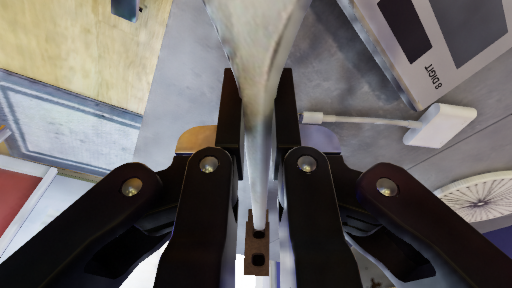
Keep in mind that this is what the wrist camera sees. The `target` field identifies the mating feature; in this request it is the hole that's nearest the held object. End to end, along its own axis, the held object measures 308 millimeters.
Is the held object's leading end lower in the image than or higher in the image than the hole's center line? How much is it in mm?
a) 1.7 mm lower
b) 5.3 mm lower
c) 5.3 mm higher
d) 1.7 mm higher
c

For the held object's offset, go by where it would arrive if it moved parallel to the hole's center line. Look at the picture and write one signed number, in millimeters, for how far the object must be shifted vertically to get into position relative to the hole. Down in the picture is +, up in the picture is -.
+5.3 mm

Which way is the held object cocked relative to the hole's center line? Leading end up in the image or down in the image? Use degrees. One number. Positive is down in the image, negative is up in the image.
+6

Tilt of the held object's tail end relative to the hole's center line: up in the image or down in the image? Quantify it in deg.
Up, 6°

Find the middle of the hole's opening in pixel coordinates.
(258, 232)

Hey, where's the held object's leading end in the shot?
(259, 225)

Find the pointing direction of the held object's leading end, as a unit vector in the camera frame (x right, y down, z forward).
[0.02, 0.56, 0.83]

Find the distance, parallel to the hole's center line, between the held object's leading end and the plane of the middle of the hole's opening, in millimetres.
Can't tell exactly when looking along the axis: roughly 6 to 32 mm. A look from the side would help.

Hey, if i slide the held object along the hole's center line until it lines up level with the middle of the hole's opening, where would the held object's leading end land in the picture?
(259, 226)

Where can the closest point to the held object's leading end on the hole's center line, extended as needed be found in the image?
(258, 230)

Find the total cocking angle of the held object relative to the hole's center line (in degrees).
6°
